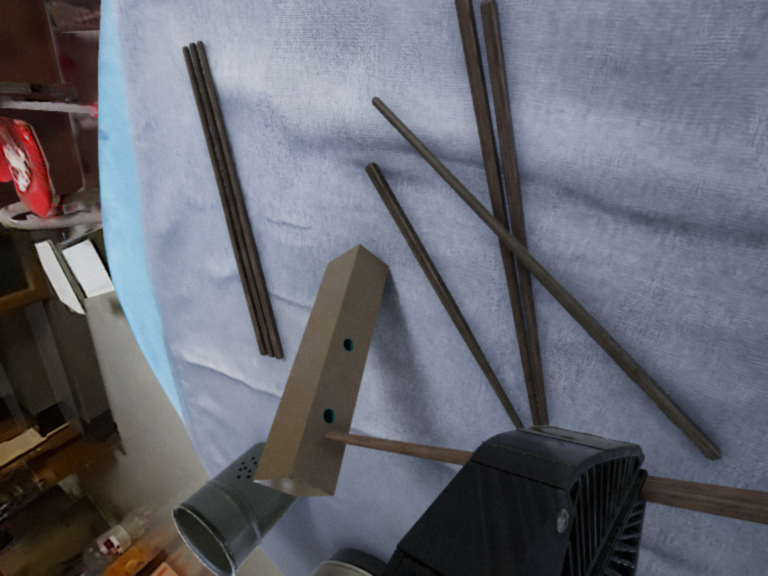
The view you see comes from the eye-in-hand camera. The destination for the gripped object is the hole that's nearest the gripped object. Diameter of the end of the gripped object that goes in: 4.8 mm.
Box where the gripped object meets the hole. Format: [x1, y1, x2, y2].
[280, 400, 390, 510]
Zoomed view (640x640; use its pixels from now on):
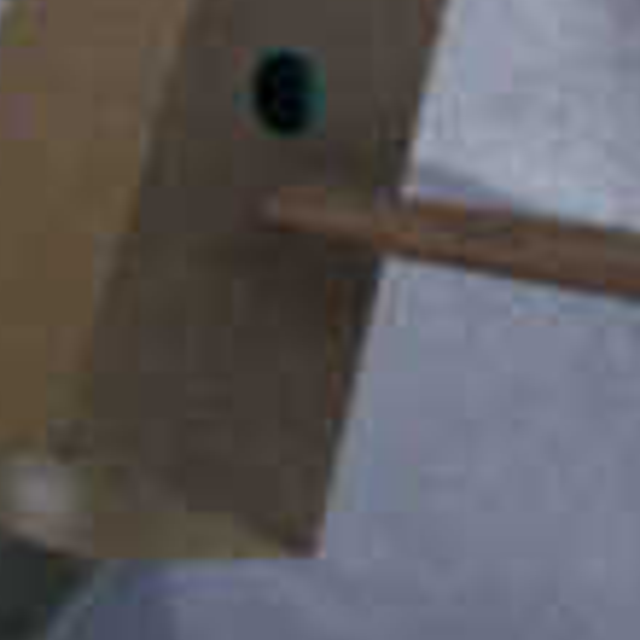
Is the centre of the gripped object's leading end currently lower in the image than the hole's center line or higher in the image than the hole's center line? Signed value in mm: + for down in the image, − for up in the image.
9
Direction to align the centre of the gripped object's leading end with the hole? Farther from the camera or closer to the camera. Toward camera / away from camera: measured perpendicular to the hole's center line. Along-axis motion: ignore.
Farther
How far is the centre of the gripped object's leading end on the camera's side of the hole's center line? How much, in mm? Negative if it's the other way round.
5
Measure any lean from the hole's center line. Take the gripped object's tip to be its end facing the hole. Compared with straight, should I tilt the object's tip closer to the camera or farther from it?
Farther from the camera.
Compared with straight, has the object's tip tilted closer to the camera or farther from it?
Closer to the camera.
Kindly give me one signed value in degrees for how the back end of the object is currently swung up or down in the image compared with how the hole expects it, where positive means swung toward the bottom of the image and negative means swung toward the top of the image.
+13°
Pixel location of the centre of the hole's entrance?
(286, 93)
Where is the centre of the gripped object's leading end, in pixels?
(280, 207)
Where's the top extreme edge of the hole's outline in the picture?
(280, 50)
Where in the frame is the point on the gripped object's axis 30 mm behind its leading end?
(557, 253)
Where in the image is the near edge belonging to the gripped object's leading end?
(259, 212)
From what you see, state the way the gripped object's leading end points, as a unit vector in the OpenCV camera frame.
[-0.77, 0.10, 0.63]
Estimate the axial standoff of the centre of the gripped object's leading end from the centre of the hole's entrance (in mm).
4 mm
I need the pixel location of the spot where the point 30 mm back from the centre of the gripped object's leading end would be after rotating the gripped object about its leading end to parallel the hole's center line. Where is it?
(522, 165)
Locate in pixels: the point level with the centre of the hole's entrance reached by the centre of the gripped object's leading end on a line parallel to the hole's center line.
(252, 212)
